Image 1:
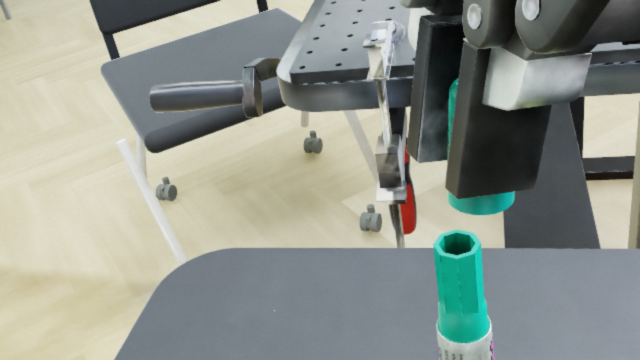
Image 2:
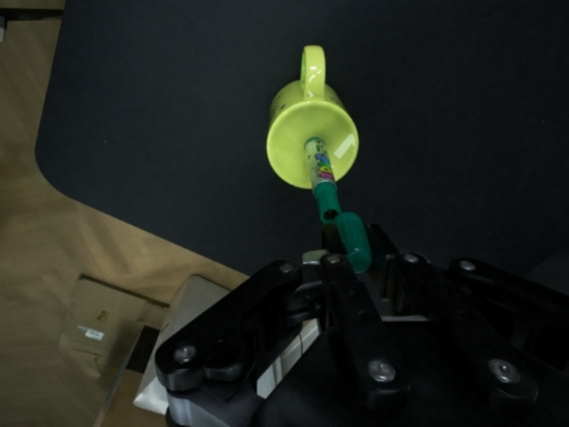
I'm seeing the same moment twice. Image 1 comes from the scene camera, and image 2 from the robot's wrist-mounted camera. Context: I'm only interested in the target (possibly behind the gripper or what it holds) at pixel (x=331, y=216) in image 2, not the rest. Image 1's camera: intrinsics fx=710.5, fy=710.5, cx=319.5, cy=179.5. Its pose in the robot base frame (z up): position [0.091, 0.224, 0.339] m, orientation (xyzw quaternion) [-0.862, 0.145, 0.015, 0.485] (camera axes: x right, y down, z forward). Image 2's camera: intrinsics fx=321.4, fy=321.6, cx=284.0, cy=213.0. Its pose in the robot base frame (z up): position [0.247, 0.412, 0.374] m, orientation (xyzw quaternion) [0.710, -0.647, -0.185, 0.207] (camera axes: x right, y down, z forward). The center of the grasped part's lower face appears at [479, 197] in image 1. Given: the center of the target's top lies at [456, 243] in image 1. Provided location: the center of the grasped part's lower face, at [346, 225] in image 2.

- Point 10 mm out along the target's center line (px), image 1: [454, 214]
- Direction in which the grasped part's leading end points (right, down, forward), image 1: [0.11, 0.86, 0.49]
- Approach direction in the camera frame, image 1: [0.17, 0.83, 0.53]
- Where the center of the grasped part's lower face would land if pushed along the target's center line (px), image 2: [341, 209]
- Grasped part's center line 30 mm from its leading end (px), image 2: [356, 259]
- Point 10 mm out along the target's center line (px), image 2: [333, 225]

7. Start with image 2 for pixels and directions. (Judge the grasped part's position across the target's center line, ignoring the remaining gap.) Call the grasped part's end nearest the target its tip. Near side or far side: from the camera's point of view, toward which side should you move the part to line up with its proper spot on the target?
Far side
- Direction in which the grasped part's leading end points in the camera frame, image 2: [0.02, -0.47, 0.88]
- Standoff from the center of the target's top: 17.1 mm

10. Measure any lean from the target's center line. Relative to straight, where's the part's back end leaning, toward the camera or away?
It's leaning toward the camera.

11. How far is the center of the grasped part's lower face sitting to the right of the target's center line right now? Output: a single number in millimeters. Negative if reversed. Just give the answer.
6.9

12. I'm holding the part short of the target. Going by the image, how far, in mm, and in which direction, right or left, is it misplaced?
6.9 mm, right
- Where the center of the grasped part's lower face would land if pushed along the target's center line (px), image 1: [482, 249]

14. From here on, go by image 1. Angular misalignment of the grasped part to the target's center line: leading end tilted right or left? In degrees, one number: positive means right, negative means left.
-3

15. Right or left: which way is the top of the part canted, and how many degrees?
Right, 3 degrees
